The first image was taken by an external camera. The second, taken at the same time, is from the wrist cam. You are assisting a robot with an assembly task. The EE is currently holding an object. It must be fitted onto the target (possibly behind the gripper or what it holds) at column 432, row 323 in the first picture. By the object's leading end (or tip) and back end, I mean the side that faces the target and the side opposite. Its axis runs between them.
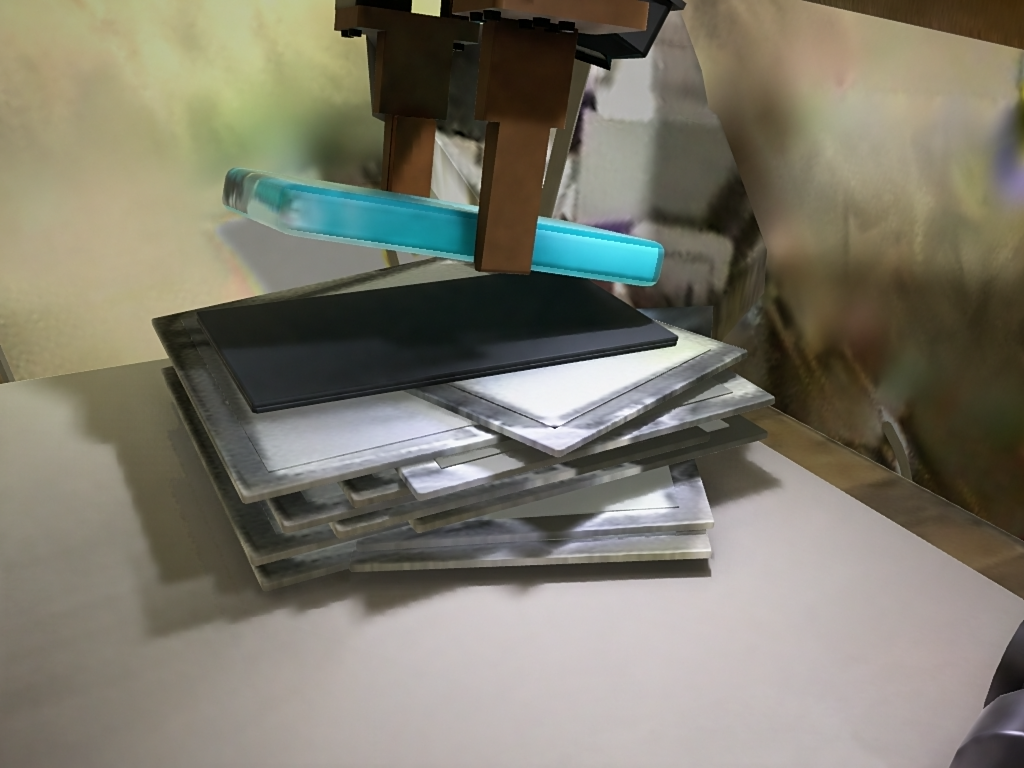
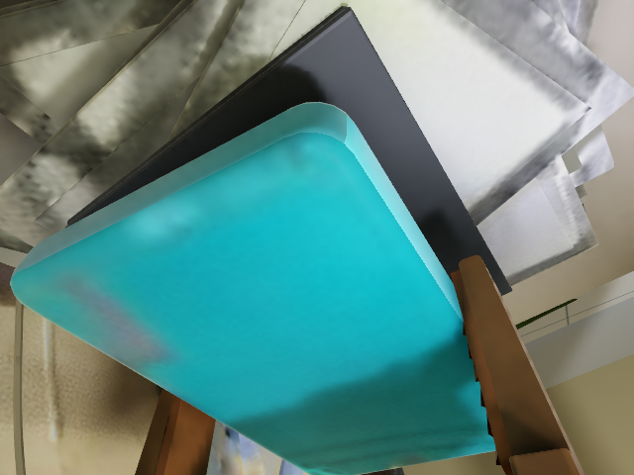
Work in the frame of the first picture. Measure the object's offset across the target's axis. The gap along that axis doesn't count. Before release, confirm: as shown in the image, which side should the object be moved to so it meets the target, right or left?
Left

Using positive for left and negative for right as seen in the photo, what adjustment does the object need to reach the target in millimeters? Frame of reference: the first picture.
+2.5 mm

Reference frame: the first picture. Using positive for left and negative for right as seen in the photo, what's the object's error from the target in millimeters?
-2.5 mm

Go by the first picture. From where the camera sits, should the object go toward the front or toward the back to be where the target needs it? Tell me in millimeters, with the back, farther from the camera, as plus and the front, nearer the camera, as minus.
-11.2 mm

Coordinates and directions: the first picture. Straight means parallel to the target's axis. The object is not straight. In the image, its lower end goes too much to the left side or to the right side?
left

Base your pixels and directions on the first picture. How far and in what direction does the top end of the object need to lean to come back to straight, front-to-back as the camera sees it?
13° toward the camera

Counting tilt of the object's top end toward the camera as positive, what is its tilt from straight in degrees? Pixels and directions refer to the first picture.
-13°
